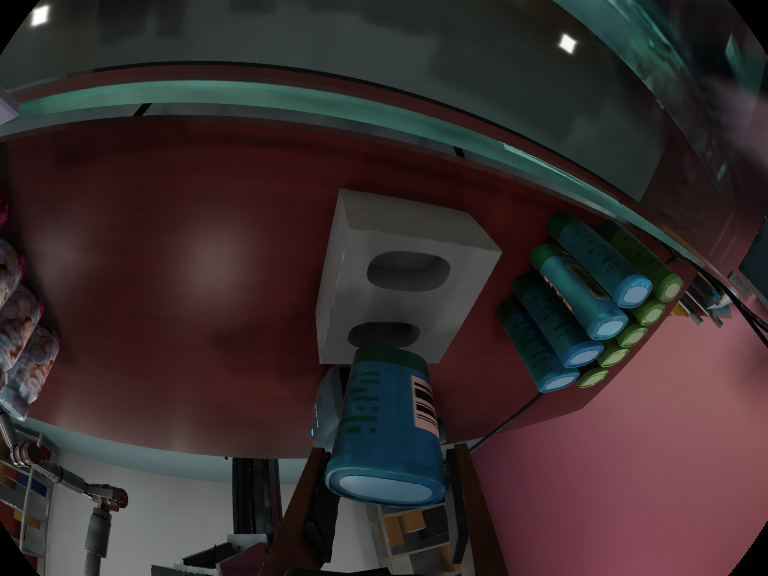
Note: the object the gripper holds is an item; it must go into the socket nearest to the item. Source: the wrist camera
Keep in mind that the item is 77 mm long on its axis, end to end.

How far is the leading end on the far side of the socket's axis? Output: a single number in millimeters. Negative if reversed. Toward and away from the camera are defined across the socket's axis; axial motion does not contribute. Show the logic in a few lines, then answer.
Leading end at [390, 365], socket at [385, 336]
Gap along the axis ≈ 14.9 mm
Pushed straight in, it lands at [384, 343]
Its miss has a component of 6.6 px further from the camera
Scale that way ≈ 1.15 px/mm
Offset = 6.6 / 1.15 = 5.7 mm
So: 5.7

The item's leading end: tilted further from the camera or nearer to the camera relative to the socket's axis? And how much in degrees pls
Further, 25°

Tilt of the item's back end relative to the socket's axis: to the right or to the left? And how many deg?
Left, 9°

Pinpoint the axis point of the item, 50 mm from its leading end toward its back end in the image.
[388, 433]

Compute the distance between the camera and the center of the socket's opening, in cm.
16.6 cm

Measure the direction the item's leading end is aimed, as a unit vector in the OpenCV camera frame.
[0.03, -0.31, 0.95]

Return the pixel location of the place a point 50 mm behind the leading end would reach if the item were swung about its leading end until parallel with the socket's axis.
[416, 454]
